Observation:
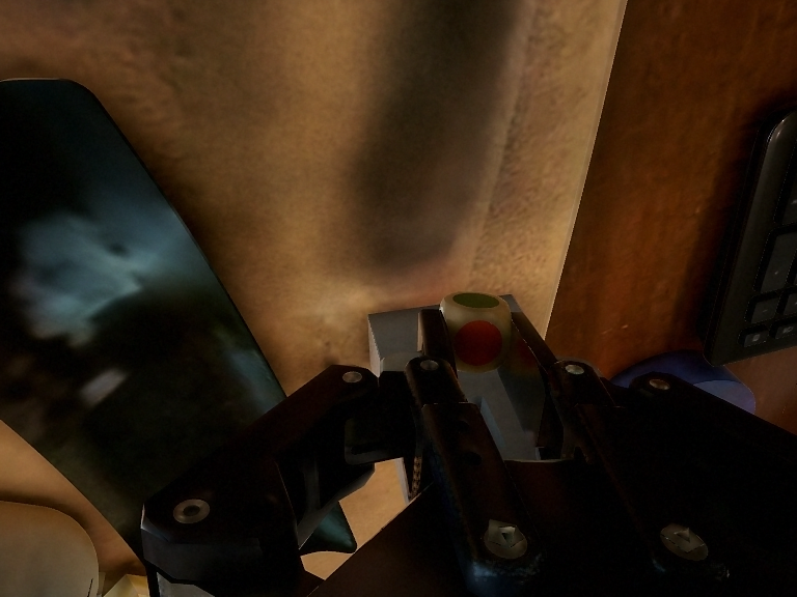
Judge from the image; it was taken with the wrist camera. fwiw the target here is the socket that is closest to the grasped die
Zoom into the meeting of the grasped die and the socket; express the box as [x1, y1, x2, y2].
[320, 220, 610, 510]
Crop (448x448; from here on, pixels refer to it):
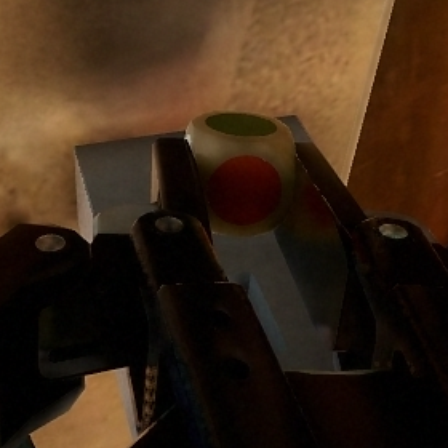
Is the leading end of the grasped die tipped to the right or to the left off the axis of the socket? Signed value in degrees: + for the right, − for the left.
0
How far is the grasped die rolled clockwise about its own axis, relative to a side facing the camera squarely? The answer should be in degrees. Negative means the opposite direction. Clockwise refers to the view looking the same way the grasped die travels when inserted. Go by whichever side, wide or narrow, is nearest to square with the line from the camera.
-11
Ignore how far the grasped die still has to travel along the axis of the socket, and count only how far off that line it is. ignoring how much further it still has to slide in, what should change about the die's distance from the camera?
make it closer
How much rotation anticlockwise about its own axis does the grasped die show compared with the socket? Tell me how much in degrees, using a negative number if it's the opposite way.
-11
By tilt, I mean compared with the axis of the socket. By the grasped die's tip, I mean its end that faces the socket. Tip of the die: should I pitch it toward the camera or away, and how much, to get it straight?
Away, 19°
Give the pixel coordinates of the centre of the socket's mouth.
[220, 318]
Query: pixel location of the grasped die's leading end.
[231, 216]
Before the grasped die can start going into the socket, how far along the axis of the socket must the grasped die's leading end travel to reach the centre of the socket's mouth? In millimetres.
27.0 mm
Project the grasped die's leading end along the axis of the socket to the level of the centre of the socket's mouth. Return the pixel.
[223, 301]
